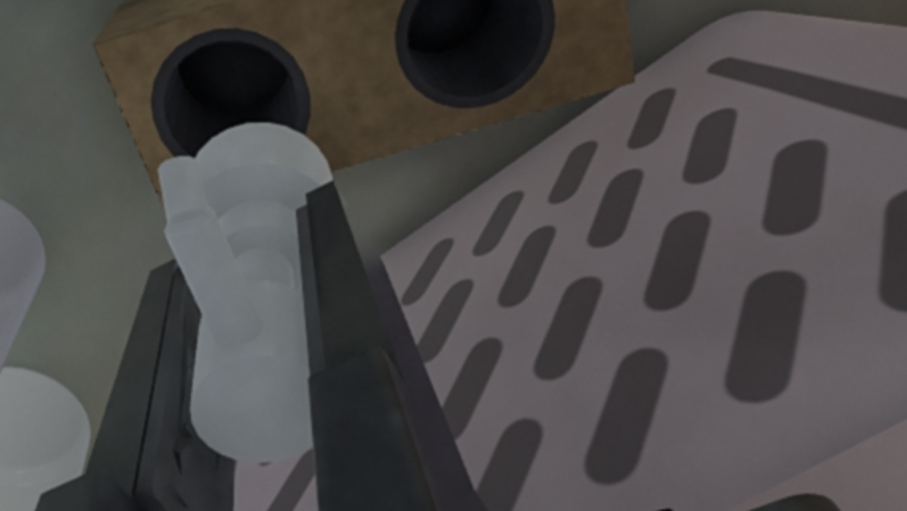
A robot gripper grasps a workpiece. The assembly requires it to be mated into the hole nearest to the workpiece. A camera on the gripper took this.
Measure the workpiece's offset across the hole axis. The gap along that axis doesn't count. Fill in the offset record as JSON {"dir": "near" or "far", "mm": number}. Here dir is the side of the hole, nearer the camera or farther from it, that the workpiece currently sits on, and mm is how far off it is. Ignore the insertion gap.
{"dir": "far", "mm": 6}
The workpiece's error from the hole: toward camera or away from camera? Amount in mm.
Away from camera, 6 mm.
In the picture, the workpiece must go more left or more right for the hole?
More left
